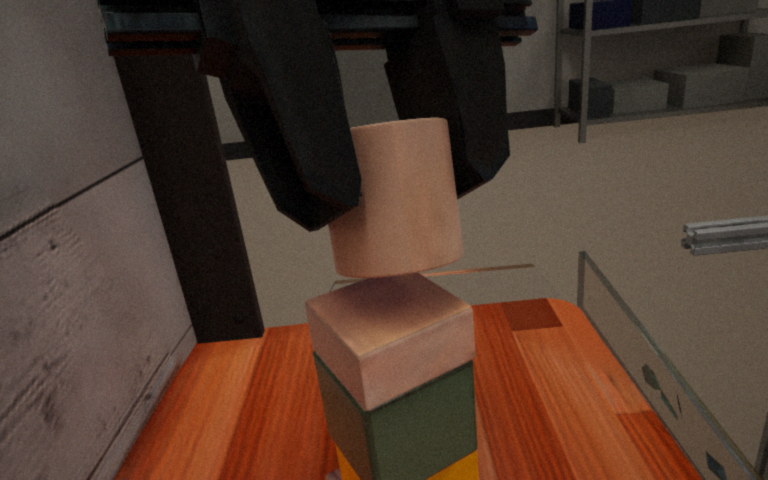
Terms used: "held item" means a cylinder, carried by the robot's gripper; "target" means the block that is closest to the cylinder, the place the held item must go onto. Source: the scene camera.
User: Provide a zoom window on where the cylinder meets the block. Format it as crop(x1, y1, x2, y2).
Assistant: crop(280, 90, 650, 460)
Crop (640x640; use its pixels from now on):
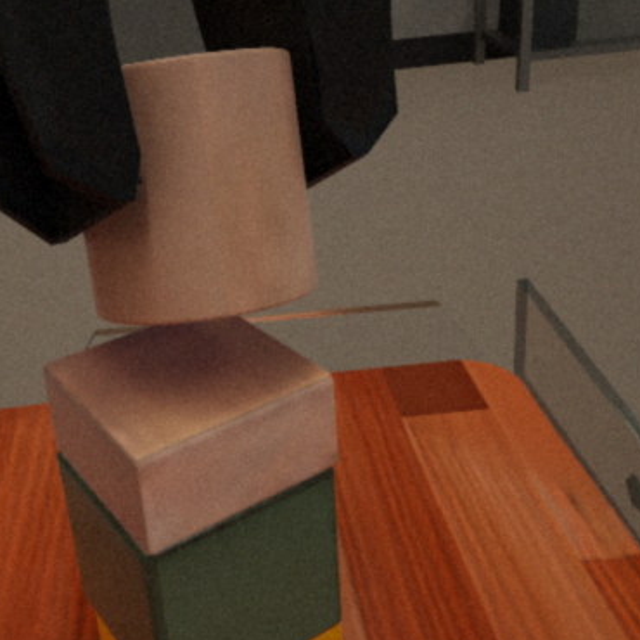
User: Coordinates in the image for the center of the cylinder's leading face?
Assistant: (206, 299)
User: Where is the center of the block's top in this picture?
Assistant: (181, 367)
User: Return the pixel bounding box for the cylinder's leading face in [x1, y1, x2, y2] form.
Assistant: [96, 276, 318, 327]
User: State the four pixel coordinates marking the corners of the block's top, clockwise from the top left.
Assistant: (38, 362), (216, 298), (337, 373), (134, 461)
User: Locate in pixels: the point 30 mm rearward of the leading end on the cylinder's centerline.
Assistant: (174, 67)
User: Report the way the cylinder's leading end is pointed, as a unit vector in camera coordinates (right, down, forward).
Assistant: [0.14, 0.98, 0.13]
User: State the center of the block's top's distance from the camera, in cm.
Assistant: 12.4 cm
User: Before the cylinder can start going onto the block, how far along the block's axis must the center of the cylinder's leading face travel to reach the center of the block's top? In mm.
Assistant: 10.0 mm
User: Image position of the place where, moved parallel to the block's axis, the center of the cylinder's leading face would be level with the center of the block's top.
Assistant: (213, 365)
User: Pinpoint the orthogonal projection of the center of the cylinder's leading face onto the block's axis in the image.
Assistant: (173, 301)
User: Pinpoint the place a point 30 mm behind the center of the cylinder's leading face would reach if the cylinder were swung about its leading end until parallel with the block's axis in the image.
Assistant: (183, 70)
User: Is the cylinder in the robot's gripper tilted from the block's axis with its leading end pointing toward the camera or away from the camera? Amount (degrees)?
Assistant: toward, 16 degrees
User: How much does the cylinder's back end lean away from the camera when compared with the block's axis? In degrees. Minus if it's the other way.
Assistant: 16
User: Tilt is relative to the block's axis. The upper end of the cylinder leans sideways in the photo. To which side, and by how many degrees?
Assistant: Left, 2°
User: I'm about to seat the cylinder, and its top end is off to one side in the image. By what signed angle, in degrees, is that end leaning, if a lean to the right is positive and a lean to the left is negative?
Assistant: -2°
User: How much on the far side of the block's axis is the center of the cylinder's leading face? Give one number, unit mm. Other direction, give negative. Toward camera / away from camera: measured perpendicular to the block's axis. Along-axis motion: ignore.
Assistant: -0.4
